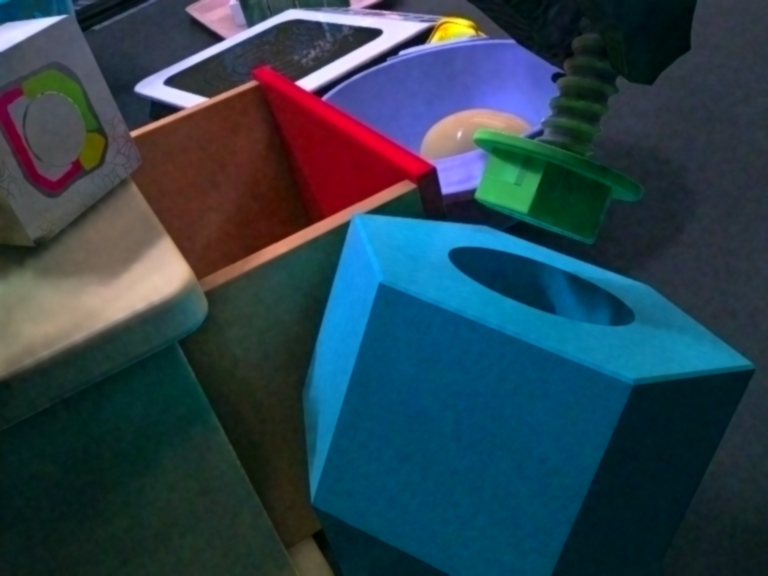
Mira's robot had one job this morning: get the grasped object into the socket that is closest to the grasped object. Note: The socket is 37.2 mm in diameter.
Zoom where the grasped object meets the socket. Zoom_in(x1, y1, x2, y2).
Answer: zoom_in(280, 10, 720, 450)
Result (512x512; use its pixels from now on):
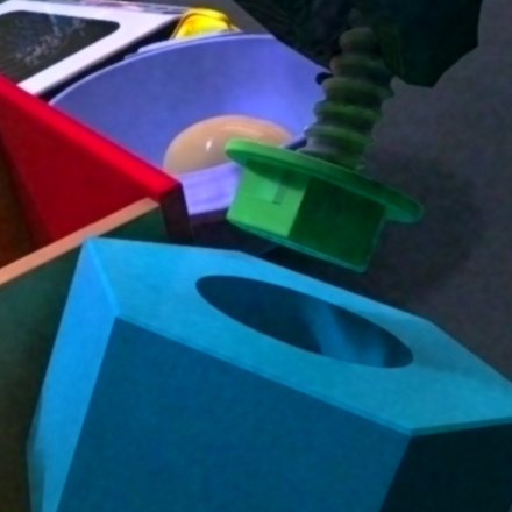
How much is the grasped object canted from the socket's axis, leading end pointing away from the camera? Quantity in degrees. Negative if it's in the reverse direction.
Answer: -12
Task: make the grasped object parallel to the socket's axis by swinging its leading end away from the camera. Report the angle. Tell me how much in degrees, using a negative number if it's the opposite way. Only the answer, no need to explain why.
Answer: 12
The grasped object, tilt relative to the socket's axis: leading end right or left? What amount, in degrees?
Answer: 1 degree left
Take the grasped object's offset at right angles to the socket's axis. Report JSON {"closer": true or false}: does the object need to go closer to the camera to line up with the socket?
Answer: {"closer": true}
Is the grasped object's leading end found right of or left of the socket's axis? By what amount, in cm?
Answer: 0.52 cm left
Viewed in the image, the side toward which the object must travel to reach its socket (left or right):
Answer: Right
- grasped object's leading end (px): (295, 246)
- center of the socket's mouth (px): (303, 317)
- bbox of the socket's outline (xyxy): [195, 275, 413, 367]
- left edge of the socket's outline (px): (197, 280)
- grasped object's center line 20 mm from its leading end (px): (339, 134)
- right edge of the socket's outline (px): (413, 356)
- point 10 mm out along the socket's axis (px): (324, 261)
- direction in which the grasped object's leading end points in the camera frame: [-0.35, 0.93, 0.11]
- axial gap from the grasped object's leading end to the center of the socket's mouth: 0.97 cm
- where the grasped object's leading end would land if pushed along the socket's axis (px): (276, 299)
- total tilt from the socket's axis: 12 degrees
